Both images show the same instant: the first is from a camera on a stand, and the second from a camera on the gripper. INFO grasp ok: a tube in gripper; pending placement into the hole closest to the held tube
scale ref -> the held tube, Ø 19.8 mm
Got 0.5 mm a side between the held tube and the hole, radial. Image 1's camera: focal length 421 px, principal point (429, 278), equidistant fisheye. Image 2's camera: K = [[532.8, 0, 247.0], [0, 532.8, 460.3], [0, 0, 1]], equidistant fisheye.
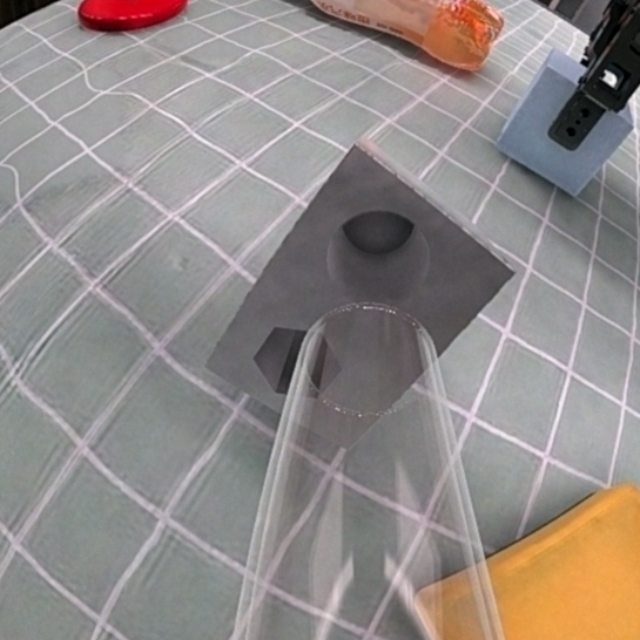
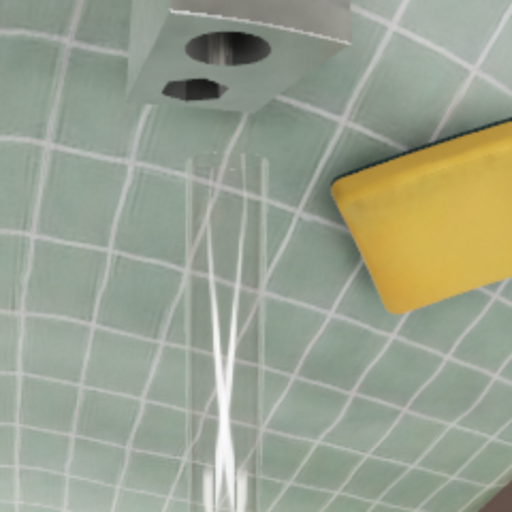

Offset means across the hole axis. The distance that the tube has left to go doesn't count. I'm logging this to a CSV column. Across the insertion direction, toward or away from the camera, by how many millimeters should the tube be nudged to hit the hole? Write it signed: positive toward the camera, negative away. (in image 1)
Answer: 5.9

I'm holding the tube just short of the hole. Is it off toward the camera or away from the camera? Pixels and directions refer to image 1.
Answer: It's off away from the camera.

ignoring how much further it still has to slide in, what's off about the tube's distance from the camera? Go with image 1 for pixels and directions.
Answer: it's too far

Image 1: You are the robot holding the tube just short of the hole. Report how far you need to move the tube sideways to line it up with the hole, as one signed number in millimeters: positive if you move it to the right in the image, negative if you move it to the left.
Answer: +1.6 mm

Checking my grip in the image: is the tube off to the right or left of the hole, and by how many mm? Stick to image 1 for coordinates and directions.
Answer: Left, 1.6 mm
